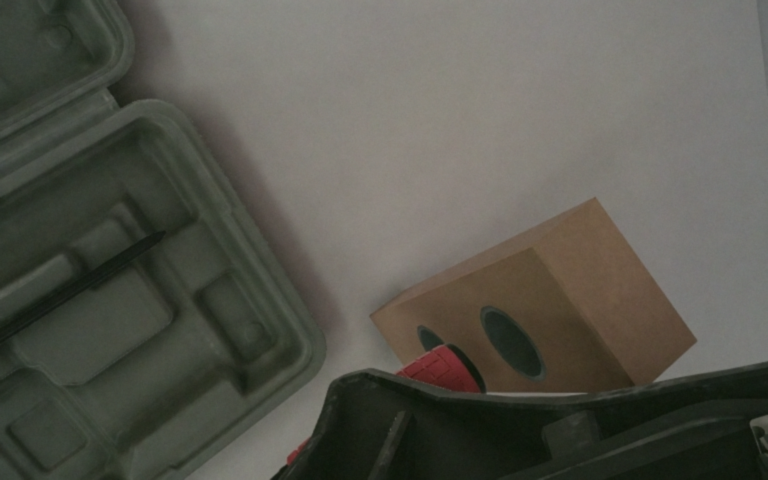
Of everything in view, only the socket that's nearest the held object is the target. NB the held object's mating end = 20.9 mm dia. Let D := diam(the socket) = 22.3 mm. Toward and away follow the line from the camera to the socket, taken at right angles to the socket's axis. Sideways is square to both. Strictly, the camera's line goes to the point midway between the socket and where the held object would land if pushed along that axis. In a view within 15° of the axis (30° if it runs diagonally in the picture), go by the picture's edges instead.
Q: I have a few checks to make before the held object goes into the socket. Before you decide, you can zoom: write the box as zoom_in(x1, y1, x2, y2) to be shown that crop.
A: zoom_in(430, 250, 600, 420)
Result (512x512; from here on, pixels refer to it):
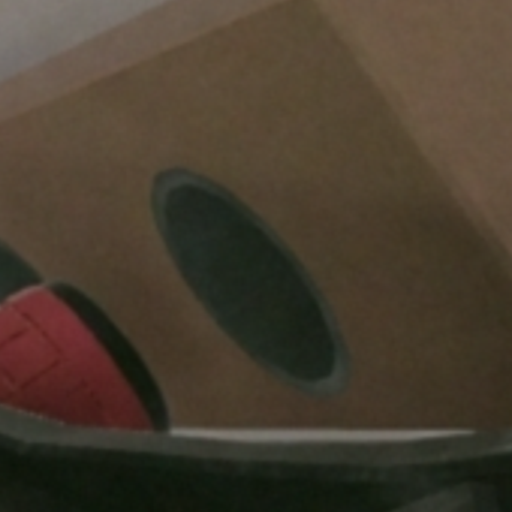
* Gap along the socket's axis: 12 mm
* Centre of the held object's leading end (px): [124, 346]
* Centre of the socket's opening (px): [246, 283]
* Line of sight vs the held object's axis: 78°
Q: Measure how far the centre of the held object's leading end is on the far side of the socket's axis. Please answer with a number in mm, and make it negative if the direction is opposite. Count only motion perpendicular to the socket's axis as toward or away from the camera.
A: 3
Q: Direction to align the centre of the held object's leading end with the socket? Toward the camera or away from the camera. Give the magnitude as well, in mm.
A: Toward, 3 mm
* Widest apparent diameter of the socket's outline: 245 px
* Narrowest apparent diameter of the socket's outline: 89 px
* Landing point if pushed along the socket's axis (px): [221, 269]
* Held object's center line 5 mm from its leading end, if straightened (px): [84, 378]
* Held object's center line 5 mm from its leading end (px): [82, 378]
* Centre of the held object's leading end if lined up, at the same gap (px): [149, 362]
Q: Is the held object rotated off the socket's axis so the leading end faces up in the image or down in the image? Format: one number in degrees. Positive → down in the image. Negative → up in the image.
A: 2
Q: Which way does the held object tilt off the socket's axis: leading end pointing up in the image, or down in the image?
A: Down
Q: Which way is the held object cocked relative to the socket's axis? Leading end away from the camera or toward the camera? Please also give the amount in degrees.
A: Toward, 7°
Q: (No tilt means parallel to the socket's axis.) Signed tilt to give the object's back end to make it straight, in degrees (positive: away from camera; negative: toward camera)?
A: -7°
